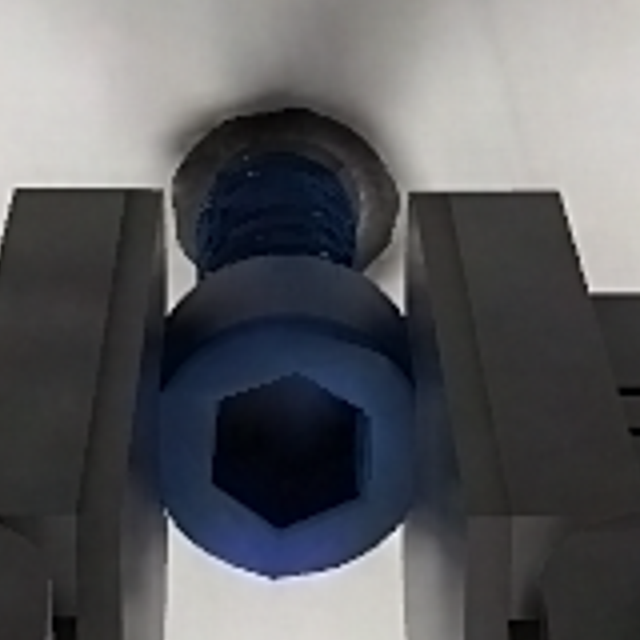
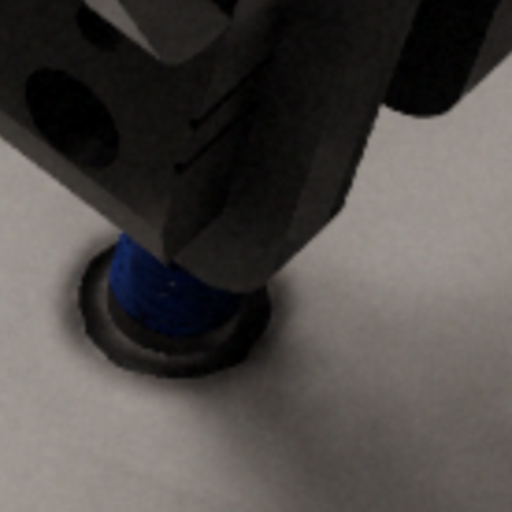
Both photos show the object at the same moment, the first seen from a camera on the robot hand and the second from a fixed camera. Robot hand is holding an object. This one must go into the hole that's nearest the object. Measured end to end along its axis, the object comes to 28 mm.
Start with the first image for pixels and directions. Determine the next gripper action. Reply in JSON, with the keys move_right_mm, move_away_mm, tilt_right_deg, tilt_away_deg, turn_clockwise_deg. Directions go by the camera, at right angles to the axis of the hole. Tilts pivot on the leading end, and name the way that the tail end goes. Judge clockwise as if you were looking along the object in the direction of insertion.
{"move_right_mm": 0.4, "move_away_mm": -0.2, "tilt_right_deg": 0, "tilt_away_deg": 6, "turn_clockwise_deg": 0}
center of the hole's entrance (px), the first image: [283, 208]
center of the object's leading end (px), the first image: [276, 221]
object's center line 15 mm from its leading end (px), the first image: [282, 335]
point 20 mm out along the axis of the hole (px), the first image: [291, 399]
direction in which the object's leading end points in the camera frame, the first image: [-0.03, -0.29, 0.96]
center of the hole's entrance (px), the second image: [173, 302]
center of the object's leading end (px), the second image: [176, 285]
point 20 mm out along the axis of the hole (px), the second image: [210, 85]
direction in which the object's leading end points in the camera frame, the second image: [-0.14, 0.56, 0.81]
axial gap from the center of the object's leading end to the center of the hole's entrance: 1.1 mm
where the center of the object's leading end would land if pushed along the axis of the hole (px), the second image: [174, 296]
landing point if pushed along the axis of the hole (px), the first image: [276, 212]
